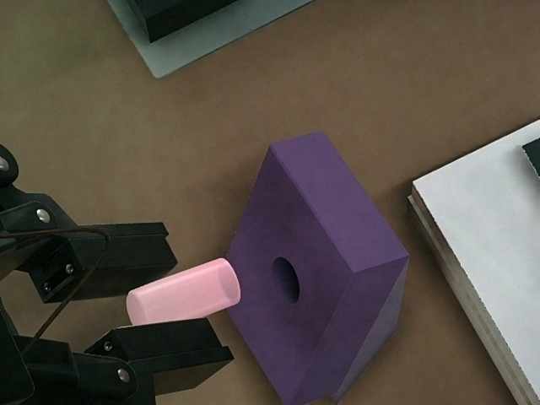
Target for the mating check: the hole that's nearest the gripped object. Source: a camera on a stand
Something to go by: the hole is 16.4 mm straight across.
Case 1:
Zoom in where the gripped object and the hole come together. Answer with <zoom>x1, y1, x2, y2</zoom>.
<zoom>120, 150, 370, 400</zoom>
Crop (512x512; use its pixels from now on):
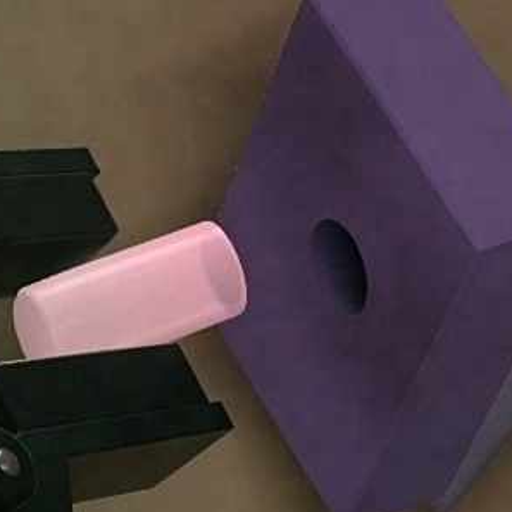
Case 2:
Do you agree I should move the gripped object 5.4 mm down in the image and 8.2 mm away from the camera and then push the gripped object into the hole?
No. Swing the gripped object's rear end 3° up in the image and 4° towards the camera, pivoting on its leading end. Then make that move, and push it straight in.
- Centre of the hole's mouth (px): [338, 268]
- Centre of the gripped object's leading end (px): [221, 268]
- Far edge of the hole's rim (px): [314, 275]
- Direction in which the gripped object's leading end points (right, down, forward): [0.85, -0.30, 0.43]
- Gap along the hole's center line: 24.7 mm
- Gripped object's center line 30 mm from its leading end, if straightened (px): [51, 319]
